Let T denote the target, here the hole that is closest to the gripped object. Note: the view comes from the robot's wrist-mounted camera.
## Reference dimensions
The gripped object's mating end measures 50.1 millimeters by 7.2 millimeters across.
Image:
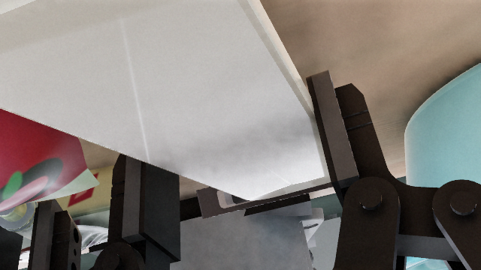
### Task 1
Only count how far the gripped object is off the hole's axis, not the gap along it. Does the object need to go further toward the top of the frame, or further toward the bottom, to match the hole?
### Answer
Further toward the bottom
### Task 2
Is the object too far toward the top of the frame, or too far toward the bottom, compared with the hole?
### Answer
Too far toward the top
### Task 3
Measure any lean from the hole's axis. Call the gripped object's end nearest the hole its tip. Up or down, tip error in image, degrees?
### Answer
Down 7.4°
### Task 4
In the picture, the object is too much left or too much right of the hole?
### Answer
Too much right
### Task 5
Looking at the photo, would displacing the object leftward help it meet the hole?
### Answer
Yes
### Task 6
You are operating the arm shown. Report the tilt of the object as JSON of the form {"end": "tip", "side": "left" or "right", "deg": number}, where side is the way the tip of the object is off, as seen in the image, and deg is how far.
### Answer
{"end": "tip", "side": "right", "deg": 9.2}
